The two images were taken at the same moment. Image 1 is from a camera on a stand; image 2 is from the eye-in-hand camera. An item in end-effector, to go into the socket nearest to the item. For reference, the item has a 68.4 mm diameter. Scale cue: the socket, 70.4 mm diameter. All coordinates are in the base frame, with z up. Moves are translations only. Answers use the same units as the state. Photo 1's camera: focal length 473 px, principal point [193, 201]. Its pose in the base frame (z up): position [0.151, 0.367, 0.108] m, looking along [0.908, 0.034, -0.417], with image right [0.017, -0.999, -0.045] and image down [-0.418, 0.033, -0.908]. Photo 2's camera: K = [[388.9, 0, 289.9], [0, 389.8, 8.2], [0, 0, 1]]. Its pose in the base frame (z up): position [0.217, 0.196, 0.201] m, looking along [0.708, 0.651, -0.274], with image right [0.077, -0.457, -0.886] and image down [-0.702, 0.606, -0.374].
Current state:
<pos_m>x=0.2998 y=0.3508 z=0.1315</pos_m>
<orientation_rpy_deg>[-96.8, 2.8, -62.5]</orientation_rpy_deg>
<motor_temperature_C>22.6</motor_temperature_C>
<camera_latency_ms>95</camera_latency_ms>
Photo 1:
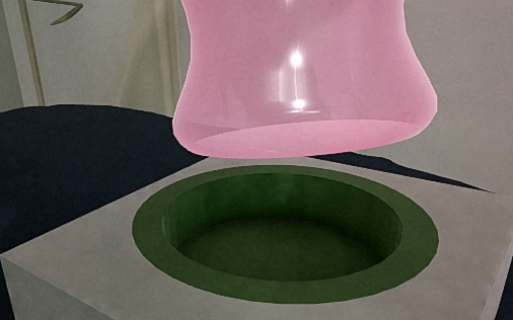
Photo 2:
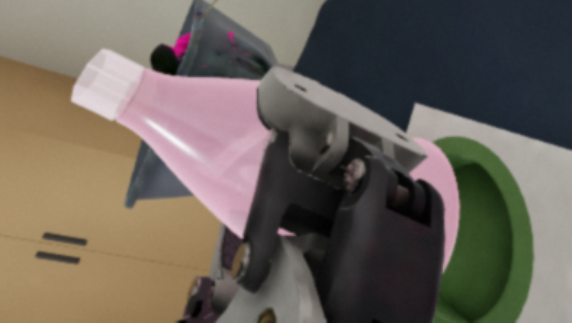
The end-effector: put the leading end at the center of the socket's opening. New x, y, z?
x=0.3015 y=0.3556 z=0.1062
